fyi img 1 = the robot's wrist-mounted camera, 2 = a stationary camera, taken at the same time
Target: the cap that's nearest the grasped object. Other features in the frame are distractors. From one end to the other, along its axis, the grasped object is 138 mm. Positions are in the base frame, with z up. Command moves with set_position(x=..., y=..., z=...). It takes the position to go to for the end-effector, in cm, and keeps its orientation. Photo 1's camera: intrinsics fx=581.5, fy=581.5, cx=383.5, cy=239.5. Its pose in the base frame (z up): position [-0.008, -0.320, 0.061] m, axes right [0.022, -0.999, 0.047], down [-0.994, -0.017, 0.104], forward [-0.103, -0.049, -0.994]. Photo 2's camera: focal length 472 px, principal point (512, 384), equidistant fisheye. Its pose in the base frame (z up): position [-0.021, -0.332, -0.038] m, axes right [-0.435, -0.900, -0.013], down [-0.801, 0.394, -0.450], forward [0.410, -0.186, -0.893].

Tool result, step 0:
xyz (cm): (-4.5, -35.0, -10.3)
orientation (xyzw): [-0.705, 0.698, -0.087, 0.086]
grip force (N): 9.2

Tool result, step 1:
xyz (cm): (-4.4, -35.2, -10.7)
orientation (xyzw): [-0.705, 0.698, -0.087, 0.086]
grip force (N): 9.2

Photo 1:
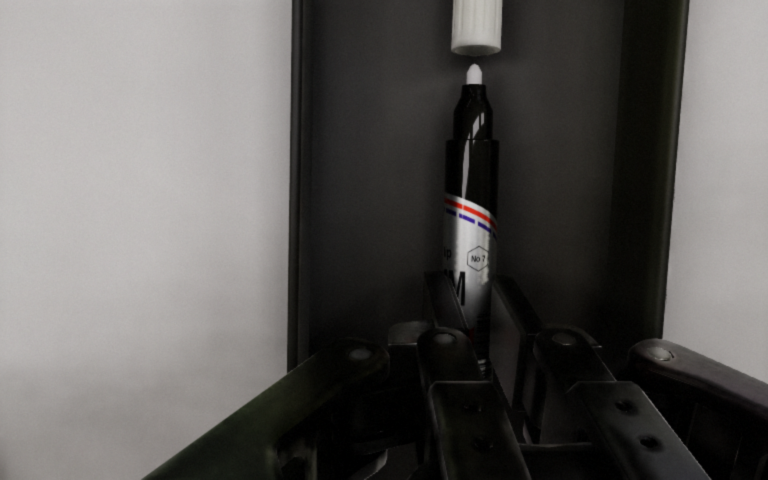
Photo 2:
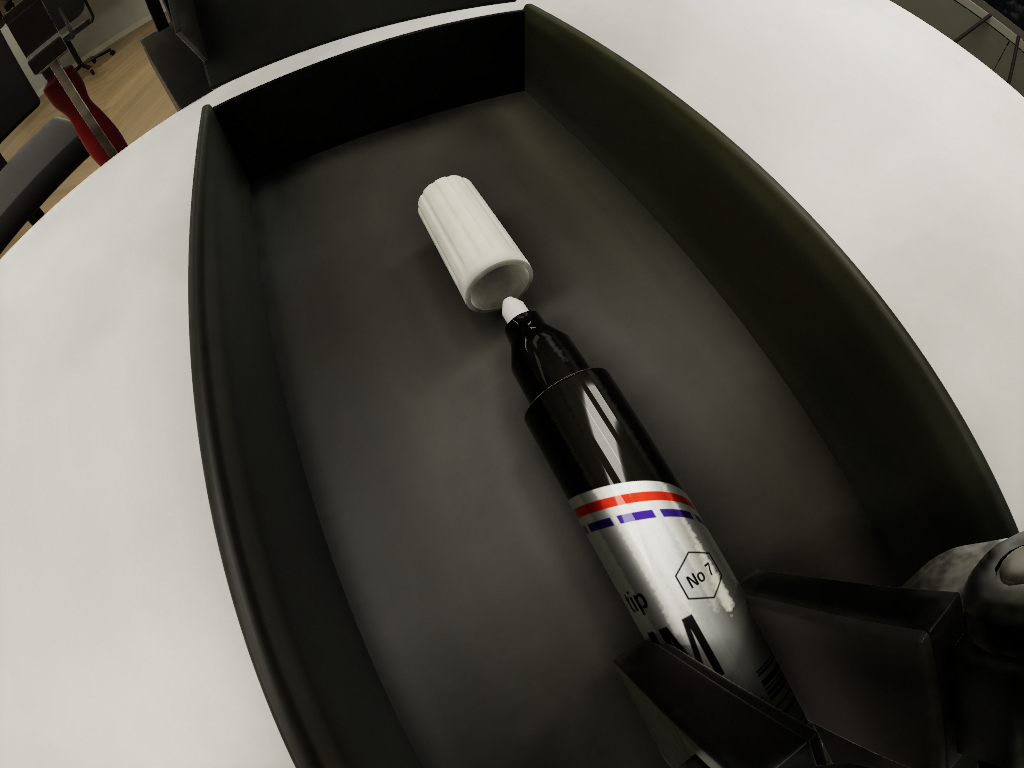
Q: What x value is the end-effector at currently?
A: -4.4 cm
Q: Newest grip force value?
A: 9.2 N
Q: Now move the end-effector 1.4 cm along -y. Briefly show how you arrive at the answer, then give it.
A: Now at (-4.4, -35.2, -10.7)
Move by (0.0, -1.4, 0.0)
x: -4.4 + 0.0 = -4.4
y: -35.2 - 1.4 = -36.6
z: -10.7 + 0.0 = -10.7
Answer: set_position(x=-4.4, y=-36.6, z=-10.7)
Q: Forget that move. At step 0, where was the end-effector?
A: (-4.5, -35.0, -10.3)
